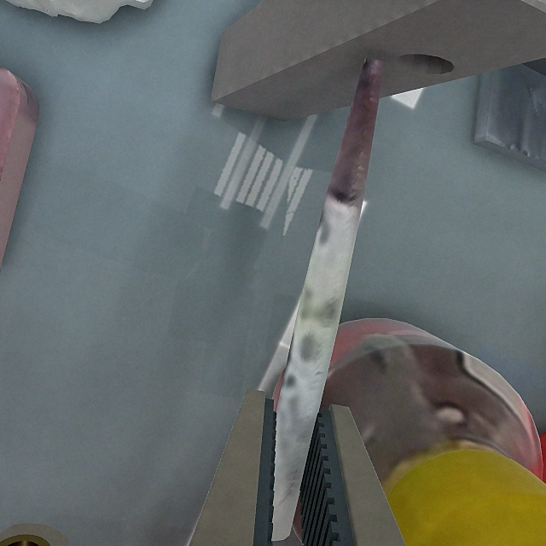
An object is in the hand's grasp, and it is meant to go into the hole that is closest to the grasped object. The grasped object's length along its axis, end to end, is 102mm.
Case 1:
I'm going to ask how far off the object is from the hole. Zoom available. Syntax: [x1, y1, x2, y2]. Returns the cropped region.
[240, 0, 480, 240]
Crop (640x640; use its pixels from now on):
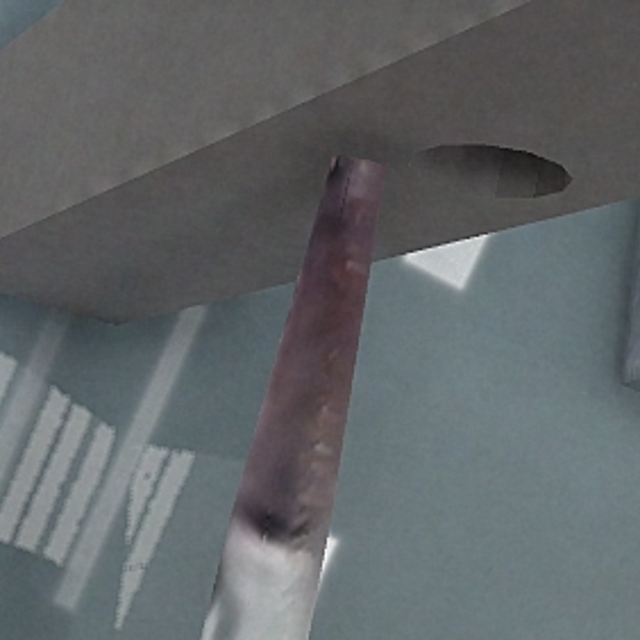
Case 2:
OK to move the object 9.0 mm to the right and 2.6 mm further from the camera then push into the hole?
No. Swing the object's back end 2° to the right and 8° nearer to the camera, pivoting on its leading end. Then make that move, and push it straight in.
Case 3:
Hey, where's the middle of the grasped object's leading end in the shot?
x=359, y=162
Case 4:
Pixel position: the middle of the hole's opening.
x=489, y=172
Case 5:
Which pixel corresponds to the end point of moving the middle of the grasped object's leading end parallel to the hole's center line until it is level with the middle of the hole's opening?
x=362, y=143
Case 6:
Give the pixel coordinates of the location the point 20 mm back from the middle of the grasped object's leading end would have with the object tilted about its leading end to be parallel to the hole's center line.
x=304, y=449
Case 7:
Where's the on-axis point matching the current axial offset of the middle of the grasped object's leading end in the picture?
x=485, y=191
